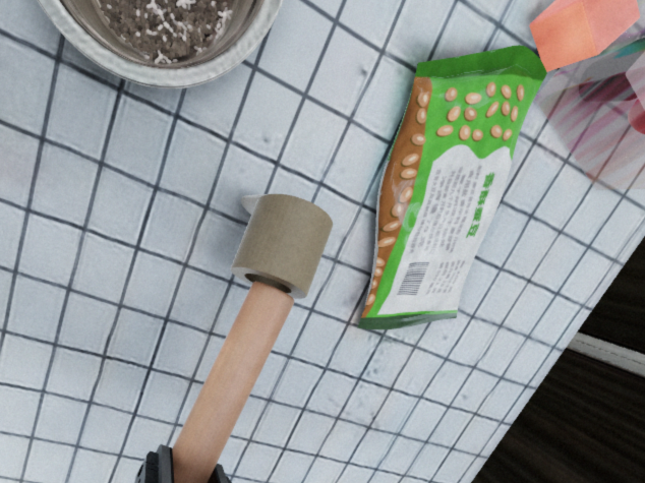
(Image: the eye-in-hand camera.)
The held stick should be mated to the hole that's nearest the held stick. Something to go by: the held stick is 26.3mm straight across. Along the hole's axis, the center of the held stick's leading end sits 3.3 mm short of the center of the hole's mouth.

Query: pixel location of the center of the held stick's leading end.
(274, 290)

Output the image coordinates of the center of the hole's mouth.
(267, 283)

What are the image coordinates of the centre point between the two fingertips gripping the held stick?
(184, 475)

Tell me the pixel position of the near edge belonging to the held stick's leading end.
(275, 287)

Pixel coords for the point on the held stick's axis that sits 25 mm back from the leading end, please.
(255, 329)

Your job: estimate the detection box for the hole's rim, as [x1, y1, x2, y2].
[244, 273, 291, 293]

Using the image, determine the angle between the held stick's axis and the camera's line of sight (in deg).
82.4

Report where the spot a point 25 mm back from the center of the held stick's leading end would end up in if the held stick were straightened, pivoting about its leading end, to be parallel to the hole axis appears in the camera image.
(259, 330)

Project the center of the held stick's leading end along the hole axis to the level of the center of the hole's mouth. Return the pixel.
(276, 284)

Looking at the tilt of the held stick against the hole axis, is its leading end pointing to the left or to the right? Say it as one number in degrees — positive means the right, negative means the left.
+5.0

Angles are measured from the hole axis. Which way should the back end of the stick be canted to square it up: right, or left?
It should be canted right.

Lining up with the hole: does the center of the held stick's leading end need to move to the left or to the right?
left

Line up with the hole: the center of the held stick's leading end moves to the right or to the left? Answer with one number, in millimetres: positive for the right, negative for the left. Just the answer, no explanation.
-5

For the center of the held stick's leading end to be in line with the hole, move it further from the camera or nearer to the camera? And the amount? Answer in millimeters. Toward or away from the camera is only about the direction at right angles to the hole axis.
Hard to tell from this view: probably between 0 mm and 12 mm further. I'd look again from closer, or from another side.

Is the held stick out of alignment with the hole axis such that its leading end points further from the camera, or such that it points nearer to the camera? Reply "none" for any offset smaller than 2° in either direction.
nearer

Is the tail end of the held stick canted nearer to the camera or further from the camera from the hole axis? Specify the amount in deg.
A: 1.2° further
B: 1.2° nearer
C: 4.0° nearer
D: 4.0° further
D
